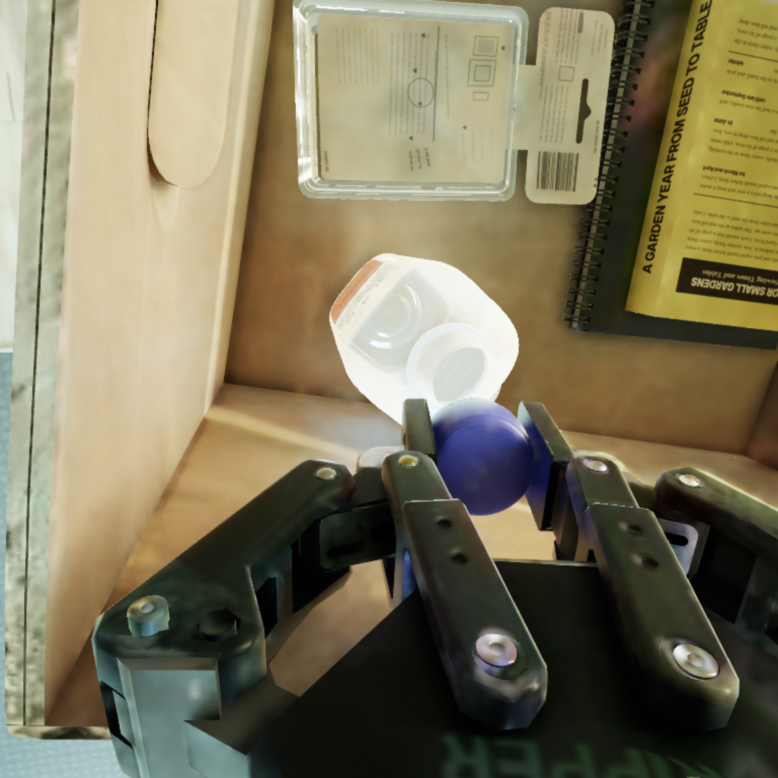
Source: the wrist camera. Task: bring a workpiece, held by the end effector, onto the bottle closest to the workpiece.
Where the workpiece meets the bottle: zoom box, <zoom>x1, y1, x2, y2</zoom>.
<zoom>290, 300, 560, 570</zoom>
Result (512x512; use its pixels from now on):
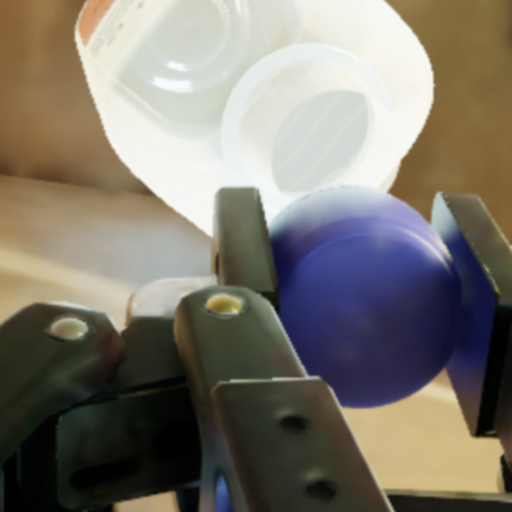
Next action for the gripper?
Swing the workpiece's rear end 9° right and 3° down in the image, pivoting on its leading end. Shift the workpiece 2.9 mm right and 15.0 mm up in the image. Then guide it straight on.
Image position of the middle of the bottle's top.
[337, 156]
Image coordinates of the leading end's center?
[342, 270]
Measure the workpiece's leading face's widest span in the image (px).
183 px
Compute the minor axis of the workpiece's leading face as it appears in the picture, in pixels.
172 px
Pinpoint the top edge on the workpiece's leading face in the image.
[345, 181]
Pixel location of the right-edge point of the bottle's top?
[402, 153]
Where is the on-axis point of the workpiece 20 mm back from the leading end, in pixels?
[363, 314]
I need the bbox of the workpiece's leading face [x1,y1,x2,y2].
[251, 181, 433, 356]
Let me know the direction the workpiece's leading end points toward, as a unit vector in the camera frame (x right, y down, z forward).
[0.00, -0.22, 0.98]
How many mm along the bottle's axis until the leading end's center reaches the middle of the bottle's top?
14.8 mm
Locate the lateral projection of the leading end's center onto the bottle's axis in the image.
[364, 179]
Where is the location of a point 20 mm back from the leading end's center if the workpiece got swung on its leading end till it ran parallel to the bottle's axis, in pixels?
[383, 319]
